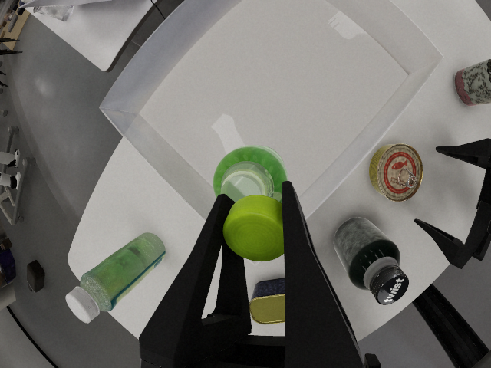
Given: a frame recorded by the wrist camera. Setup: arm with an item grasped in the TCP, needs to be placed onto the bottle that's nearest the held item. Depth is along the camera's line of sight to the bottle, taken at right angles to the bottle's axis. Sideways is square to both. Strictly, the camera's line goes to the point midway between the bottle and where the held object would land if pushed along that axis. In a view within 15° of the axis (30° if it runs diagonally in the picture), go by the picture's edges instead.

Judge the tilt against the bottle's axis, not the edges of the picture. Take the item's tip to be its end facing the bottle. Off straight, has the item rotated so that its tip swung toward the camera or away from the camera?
Toward the camera
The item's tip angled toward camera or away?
toward
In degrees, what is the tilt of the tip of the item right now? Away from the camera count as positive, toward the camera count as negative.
-19°
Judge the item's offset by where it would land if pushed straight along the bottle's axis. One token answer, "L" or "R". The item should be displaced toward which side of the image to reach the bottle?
L
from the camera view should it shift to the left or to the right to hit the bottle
to the left
